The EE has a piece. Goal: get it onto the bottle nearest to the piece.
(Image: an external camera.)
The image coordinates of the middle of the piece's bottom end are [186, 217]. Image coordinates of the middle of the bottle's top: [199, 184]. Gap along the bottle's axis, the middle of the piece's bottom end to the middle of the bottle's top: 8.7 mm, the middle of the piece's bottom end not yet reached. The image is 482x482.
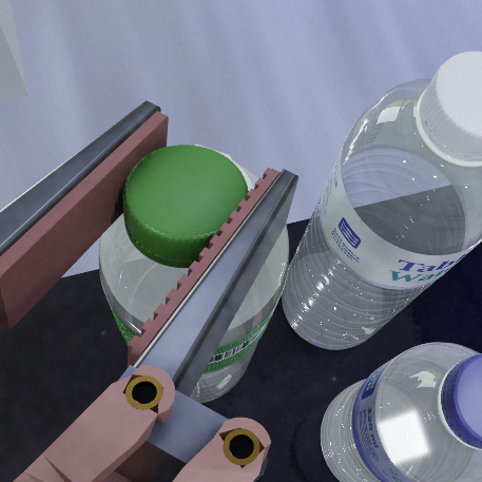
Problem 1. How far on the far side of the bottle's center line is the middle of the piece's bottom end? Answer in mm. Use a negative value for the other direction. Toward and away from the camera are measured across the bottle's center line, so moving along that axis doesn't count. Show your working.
Bottom at [186, 217], bottle at [199, 184]
Gap along the axis ≈ 8.7 mm
Pushed straight on, it lands at [186, 229]
Its miss has a component of 45.4 px toward the camera
Scale that way ≈ 3.56 px/mm
Offset = 45.4 / 3.56 = 12.8 mm
So: -12.8

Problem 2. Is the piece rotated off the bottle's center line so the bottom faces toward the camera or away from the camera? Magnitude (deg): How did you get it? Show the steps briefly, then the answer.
Bottom at [186, 217]
10 mm back along its center line: [187, 192]
If it were straight, that would be at [186, 201]
The difference has a component of 9.6 px away from the camera
At about 3.96 px/mm, that's 9.6 / 3.96 = 2.4 mm
Its tail end leans asin(2.4 / 10) = 14° that way, so its bottom points toward the camera
So: 14° toward

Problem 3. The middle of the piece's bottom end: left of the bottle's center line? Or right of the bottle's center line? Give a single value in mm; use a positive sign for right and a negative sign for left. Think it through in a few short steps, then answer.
Bottom at [186, 217], bottle at [199, 184]
Gap along the axis ≈ 8.7 mm
Pushed straight on, it lands at [186, 229]
Its miss has a component of 12.1 px left
Scale that way ≈ 3.92 px/mm
Offset = 12.1 / 3.92 = 3.1 mm
So: -3.1
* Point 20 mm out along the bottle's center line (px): [200, 150]
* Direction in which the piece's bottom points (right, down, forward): [-0.19, 0.60, 0.78]
